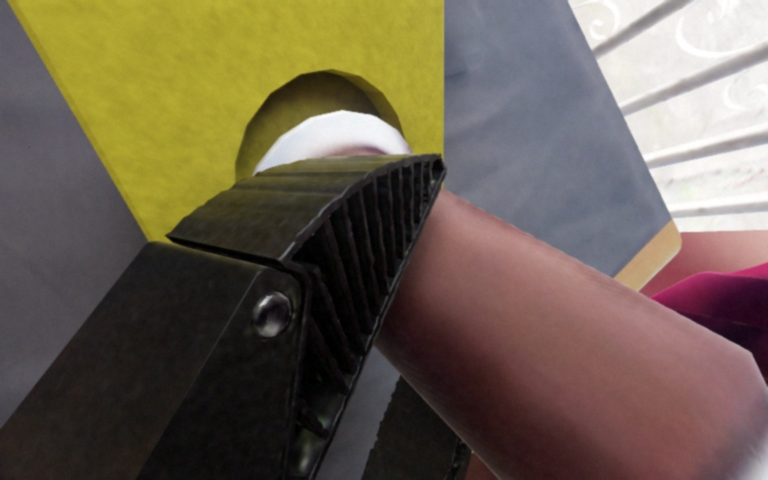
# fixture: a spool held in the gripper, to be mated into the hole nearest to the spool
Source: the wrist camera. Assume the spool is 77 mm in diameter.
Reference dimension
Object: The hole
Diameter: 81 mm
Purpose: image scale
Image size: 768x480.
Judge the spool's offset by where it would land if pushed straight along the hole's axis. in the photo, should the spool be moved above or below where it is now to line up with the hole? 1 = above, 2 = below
1
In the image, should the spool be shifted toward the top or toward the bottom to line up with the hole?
Toward the top
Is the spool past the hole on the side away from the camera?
Yes
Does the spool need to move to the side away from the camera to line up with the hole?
No
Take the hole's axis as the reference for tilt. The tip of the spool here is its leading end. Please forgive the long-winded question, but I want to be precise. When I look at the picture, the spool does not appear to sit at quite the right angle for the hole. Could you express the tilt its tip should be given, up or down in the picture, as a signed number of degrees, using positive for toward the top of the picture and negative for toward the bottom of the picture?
-7°
